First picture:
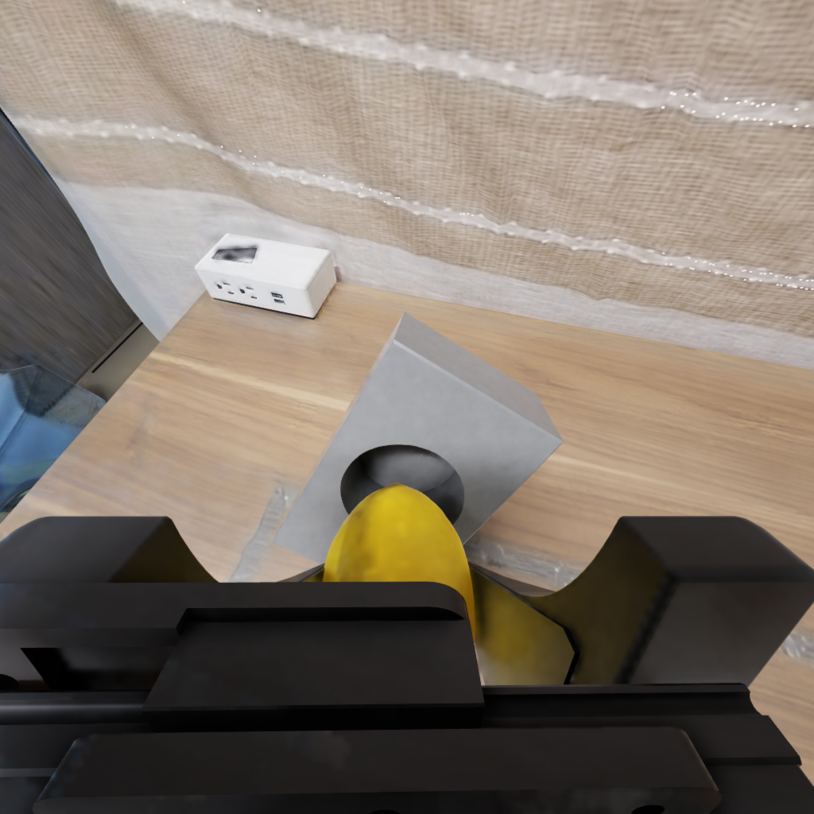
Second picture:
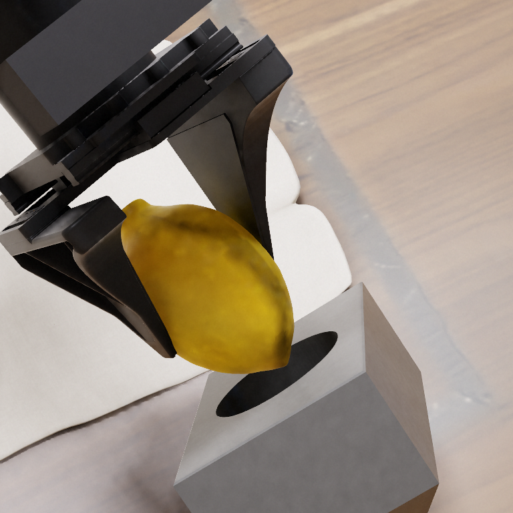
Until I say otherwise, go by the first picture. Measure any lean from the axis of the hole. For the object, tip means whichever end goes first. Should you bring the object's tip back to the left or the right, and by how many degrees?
The right, 7.8°
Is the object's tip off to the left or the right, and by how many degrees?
The left, 7.8°
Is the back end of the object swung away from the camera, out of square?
Yes
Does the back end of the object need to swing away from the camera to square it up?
No
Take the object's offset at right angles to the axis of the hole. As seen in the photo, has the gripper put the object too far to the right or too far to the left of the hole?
It has put it too far to the left.
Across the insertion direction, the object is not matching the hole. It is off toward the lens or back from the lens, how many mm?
Toward the lens, 9.8 mm.
